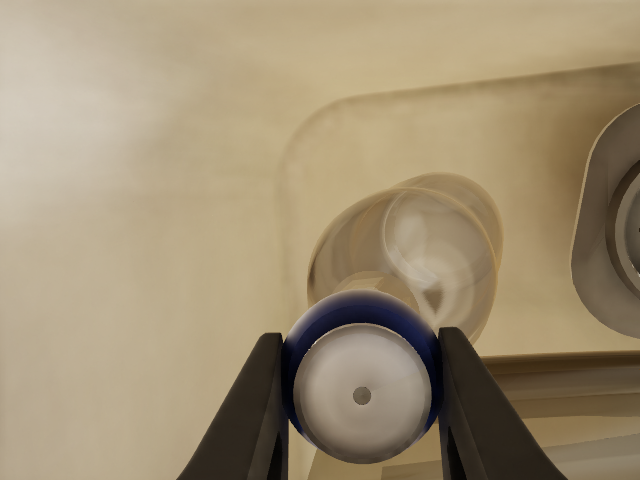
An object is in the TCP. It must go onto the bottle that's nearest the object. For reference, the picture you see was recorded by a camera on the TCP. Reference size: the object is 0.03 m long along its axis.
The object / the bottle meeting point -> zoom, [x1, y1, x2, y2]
[220, 110, 590, 480]
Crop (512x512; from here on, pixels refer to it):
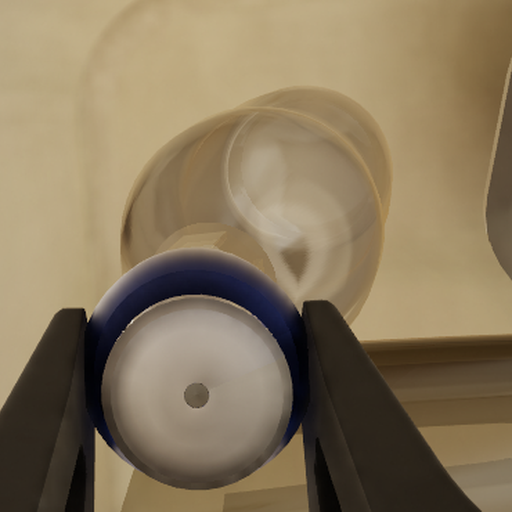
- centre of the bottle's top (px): [199, 302]
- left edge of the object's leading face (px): [90, 346]
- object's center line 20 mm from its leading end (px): [196, 378]
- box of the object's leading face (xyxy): [90, 247, 301, 458]
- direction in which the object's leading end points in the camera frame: [0.05, 0.04, 1.00]
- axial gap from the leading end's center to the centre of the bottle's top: 45 mm
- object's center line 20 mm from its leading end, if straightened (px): [156, 408]
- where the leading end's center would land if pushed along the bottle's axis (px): [249, 272]
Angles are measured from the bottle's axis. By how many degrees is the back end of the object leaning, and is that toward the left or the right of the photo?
11.8°, toward the right.
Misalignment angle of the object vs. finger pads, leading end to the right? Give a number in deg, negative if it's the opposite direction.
0.1
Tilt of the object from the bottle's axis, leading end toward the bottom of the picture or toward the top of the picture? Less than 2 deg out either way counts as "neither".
down
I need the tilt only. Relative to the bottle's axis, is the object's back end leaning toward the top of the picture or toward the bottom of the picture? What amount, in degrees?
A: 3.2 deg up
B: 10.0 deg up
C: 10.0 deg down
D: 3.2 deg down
B
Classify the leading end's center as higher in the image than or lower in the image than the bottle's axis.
higher
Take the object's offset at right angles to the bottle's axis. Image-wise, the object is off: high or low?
High
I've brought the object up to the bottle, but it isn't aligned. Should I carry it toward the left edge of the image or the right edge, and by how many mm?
The left edge, 9 mm
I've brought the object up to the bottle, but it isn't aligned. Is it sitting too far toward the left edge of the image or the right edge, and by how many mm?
The right edge, 9 mm
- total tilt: 15.5 deg
